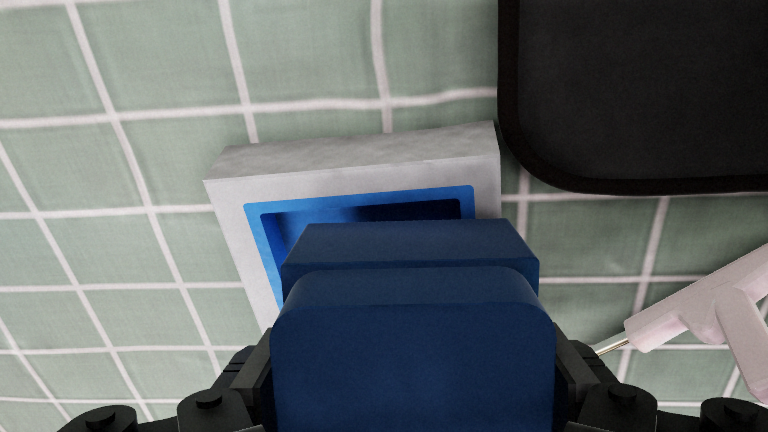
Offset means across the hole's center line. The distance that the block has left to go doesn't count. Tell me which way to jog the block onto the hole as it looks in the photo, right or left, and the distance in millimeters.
Left, 13.4 millimeters
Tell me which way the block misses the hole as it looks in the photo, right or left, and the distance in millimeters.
Right, 13.4 millimeters
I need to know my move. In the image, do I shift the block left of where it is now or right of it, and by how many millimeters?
Left of it, 13.4 mm
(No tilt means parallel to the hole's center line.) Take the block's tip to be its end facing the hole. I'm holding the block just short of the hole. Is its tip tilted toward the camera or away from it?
Away from the camera.
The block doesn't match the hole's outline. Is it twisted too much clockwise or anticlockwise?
clockwise
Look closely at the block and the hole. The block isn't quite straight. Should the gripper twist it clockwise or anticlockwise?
anticlockwise
